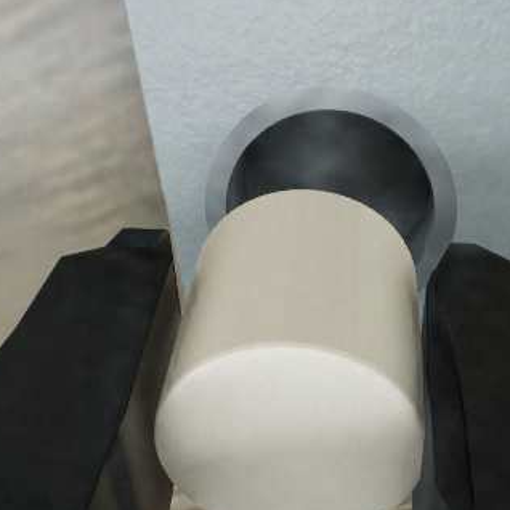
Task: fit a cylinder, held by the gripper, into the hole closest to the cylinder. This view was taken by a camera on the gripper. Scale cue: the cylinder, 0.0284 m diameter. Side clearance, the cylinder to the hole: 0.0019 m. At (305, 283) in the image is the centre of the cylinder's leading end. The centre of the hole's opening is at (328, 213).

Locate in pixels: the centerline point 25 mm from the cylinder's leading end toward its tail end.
(292, 418)
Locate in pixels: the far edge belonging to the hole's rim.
(306, 303)
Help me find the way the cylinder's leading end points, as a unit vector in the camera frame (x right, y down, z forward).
[0.08, -0.62, 0.78]
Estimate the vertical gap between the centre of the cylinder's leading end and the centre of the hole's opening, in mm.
25 mm
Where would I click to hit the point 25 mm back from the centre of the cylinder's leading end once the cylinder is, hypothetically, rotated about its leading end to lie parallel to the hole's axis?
(279, 386)
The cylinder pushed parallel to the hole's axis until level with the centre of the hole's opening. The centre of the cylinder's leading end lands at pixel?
(323, 214)
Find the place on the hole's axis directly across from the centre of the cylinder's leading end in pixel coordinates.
(312, 282)
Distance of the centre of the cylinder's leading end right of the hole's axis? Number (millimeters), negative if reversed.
-1
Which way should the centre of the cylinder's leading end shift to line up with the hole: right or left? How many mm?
Right, 1 mm
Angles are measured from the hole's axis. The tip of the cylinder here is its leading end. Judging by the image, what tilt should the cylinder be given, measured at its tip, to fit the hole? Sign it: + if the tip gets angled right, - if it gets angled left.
5°
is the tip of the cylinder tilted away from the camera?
no
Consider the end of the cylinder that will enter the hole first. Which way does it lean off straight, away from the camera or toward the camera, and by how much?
Toward the camera, 9°
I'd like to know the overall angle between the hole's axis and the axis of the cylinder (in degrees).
10 deg
